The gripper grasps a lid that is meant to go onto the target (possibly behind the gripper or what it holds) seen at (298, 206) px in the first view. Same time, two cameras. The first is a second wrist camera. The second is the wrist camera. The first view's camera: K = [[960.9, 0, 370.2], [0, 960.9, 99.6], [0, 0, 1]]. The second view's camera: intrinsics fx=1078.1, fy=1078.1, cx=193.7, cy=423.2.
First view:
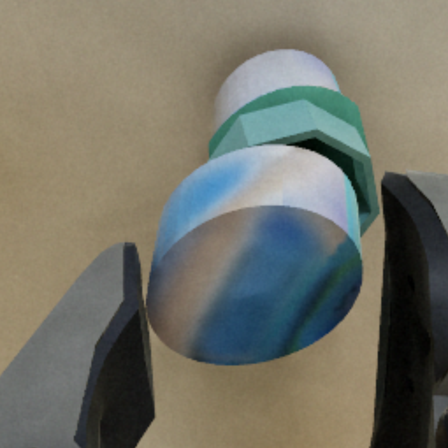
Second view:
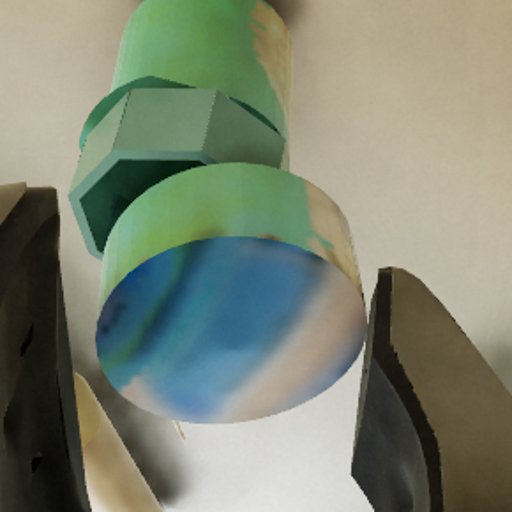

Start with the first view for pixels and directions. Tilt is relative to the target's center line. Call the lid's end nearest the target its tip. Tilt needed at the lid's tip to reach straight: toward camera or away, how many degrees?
Away, 8°
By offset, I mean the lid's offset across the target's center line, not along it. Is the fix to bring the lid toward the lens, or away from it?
Away from the lens, 2.0 mm.
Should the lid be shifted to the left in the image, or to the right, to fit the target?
It should be shifted to the right.
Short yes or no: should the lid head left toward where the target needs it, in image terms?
No
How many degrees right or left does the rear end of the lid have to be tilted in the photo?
10° right.
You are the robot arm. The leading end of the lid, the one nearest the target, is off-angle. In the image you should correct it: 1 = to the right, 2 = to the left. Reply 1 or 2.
2
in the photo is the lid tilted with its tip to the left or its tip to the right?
right
